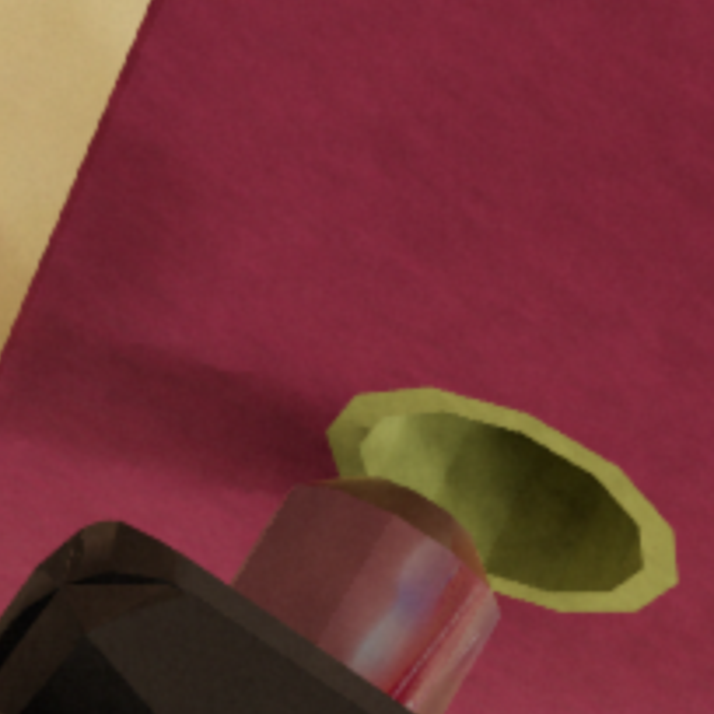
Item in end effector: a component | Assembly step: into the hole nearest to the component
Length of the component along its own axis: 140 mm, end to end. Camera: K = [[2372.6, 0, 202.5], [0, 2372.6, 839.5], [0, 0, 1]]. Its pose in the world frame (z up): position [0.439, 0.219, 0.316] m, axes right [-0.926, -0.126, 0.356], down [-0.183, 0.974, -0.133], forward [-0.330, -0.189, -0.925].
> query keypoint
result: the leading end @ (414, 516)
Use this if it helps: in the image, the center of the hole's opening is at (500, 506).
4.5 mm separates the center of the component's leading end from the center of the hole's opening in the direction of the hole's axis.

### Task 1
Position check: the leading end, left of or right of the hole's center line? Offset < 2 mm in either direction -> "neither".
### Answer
Left
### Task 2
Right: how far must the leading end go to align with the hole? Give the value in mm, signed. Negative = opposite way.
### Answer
6
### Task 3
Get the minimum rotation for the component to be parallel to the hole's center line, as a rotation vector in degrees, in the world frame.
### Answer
[9, -3, 2]
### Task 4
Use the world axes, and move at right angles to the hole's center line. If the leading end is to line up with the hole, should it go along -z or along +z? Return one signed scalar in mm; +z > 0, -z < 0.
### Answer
1
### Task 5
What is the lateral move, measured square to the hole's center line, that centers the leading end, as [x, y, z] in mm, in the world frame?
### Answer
[-5.6, 2.0, 1.4]
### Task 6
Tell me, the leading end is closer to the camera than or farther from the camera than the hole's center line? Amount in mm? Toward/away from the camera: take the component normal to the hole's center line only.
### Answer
0 mm
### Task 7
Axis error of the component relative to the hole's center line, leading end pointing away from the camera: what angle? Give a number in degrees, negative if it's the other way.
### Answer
-8
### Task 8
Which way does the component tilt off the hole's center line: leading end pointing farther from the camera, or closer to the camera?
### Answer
Closer
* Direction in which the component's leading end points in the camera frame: [0.51, -0.85, 0.15]
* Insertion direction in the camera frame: [0.43, -0.86, 0.29]
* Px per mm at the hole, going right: 11.9
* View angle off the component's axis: 72 degrees
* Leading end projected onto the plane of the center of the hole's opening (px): (436, 473)
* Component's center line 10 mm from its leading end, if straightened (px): (365, 615)
